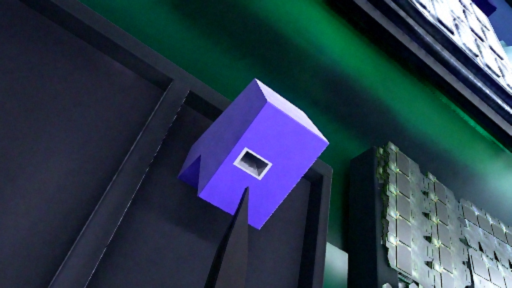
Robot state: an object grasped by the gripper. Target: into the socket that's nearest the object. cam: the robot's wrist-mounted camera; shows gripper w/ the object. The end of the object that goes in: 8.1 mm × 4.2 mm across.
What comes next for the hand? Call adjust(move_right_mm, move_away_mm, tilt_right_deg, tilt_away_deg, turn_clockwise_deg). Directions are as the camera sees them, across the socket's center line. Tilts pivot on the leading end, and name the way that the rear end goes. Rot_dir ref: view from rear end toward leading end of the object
adjust(4.0, -1.8, 13, -1, -13)
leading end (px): (247, 187)
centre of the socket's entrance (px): (252, 164)
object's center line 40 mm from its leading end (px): (227, 270)
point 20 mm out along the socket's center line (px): (258, 188)
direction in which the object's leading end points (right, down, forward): [0.10, -0.42, 0.90]
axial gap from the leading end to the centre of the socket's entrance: 1.49 cm
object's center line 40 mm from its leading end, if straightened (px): (260, 263)
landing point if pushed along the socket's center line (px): (243, 169)
